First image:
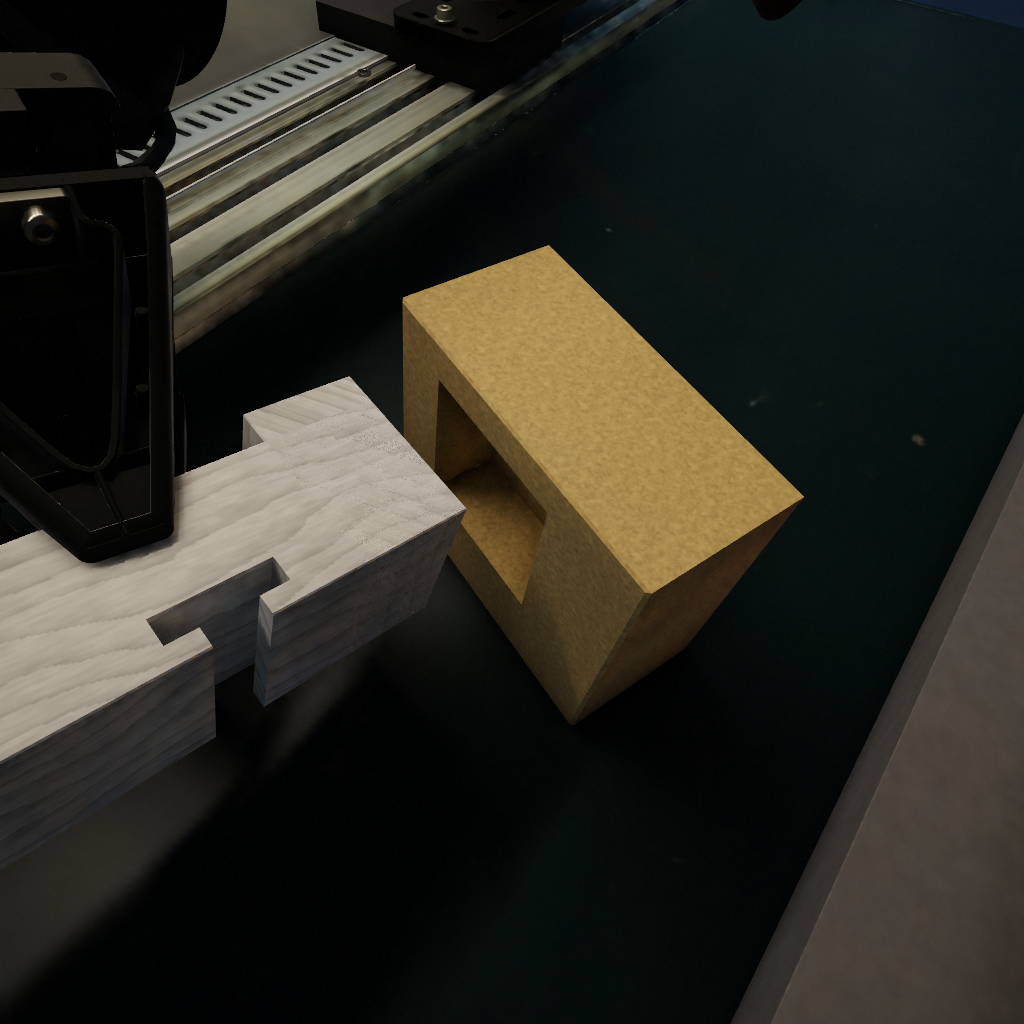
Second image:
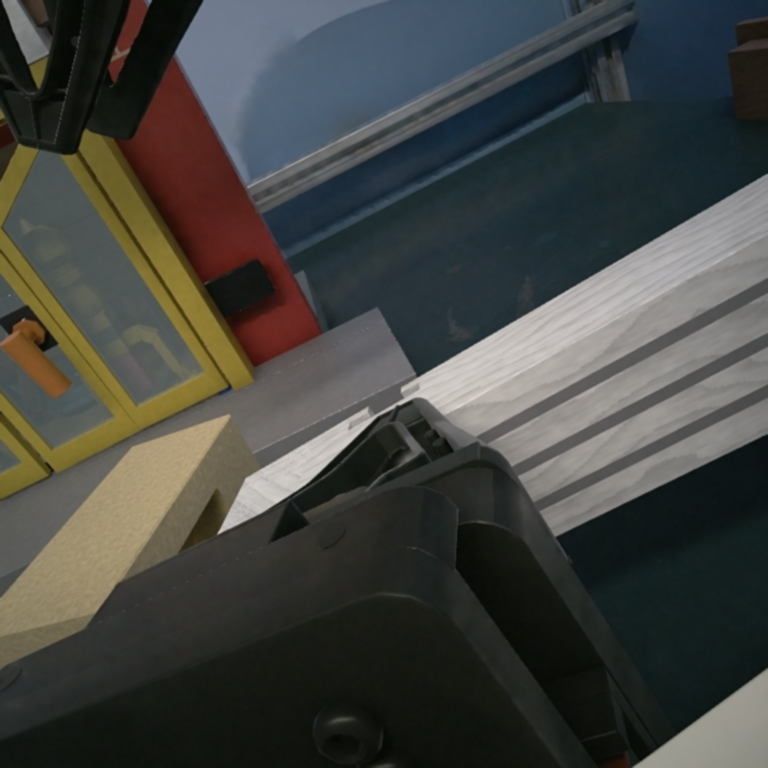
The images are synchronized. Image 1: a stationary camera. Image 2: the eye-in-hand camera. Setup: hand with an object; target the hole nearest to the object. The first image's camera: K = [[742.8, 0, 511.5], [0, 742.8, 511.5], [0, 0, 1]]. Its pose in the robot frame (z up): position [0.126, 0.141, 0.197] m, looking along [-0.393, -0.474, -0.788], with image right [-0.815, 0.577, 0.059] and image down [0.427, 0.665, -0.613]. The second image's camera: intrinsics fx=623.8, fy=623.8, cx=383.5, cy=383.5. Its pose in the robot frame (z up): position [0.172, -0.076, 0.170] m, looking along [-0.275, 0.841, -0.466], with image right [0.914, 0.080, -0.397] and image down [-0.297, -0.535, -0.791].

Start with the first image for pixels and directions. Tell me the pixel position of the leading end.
[389, 497]

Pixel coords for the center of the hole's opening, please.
[482, 497]

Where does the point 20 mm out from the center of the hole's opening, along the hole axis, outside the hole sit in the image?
[412, 532]

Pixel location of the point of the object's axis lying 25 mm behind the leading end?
[296, 543]

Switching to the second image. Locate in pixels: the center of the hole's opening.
[226, 587]

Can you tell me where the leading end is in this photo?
[272, 571]

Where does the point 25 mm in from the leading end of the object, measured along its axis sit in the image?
[346, 532]

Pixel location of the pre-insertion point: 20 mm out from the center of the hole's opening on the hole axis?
[284, 573]

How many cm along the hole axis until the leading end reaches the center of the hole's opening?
2.20 cm

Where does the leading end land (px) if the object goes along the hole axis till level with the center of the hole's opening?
[206, 588]

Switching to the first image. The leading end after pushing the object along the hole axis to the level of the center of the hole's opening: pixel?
[468, 460]

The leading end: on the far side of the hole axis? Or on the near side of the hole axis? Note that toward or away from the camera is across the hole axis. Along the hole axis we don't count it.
Near side

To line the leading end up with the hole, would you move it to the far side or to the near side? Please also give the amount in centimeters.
0.28 cm to the far side

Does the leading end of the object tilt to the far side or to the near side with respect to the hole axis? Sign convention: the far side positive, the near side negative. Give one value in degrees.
12

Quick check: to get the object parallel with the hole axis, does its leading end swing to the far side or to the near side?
Near side

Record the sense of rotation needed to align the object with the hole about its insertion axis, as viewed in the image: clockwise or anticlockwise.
anticlockwise

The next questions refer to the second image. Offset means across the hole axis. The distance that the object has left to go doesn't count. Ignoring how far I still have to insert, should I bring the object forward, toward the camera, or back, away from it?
I should bring it back.
